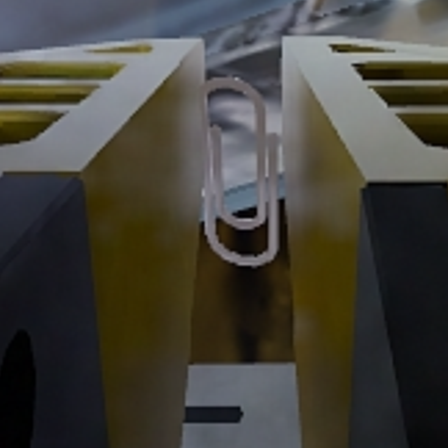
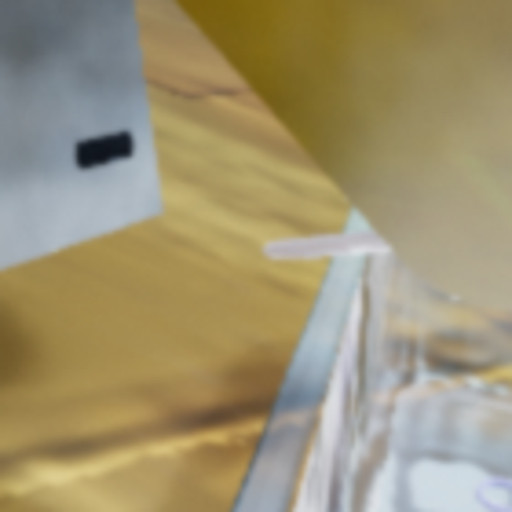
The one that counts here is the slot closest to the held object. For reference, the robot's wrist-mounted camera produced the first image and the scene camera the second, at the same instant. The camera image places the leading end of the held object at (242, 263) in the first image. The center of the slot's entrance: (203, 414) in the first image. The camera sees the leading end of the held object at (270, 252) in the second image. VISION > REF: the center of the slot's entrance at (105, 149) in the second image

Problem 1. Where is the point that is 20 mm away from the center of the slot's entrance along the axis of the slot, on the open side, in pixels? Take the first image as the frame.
(180, 314)
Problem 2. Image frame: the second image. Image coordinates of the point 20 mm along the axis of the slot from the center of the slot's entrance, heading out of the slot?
(319, 123)
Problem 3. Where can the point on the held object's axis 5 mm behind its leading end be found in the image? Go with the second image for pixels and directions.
(328, 246)
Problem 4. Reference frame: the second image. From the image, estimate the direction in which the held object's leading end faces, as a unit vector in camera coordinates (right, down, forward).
[-0.86, 0.19, 0.47]
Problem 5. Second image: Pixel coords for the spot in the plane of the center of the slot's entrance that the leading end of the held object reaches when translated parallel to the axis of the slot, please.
(81, 267)
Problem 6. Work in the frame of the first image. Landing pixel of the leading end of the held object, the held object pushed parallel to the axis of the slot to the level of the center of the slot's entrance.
(256, 350)
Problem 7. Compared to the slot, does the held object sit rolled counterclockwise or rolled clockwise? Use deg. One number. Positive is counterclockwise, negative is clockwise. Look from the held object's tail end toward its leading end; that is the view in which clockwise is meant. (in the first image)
-13
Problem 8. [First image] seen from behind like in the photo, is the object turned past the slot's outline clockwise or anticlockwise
clockwise
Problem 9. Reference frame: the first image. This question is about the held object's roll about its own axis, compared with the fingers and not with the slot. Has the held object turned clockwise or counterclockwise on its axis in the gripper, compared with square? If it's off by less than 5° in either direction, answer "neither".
Clockwise
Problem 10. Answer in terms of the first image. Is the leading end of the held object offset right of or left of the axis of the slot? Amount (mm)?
Right, 7.6 mm
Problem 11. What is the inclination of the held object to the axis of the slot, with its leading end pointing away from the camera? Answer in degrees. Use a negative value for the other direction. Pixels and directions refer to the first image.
2
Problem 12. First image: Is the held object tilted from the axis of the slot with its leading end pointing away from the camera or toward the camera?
Away
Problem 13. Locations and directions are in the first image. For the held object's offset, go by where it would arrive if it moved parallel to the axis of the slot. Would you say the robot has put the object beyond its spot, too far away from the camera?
Yes
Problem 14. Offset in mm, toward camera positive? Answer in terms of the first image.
-7.3 mm
